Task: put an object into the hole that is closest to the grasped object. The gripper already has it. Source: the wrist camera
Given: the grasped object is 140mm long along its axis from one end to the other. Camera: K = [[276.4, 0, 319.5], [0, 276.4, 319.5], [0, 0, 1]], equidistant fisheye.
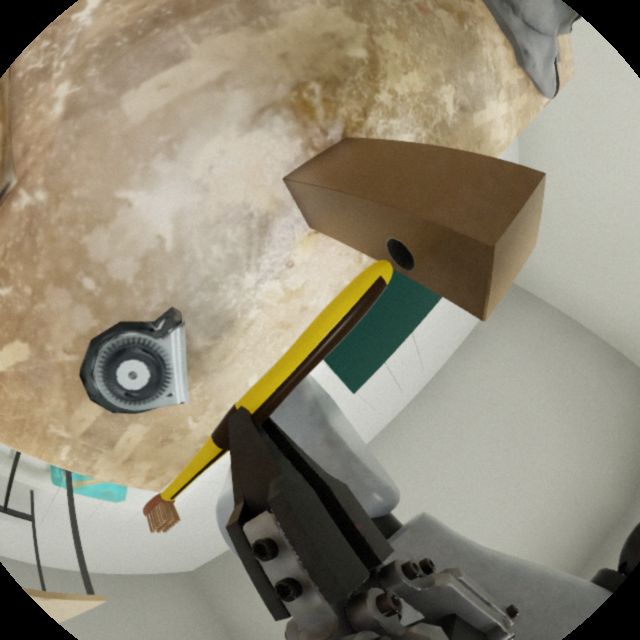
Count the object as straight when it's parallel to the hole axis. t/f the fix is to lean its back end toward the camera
true

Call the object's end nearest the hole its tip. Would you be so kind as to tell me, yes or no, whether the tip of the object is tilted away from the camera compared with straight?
No

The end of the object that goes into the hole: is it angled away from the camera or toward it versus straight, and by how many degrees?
Toward the camera, 6°

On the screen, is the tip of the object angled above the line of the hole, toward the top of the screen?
Yes

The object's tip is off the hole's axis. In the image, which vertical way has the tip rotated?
Up
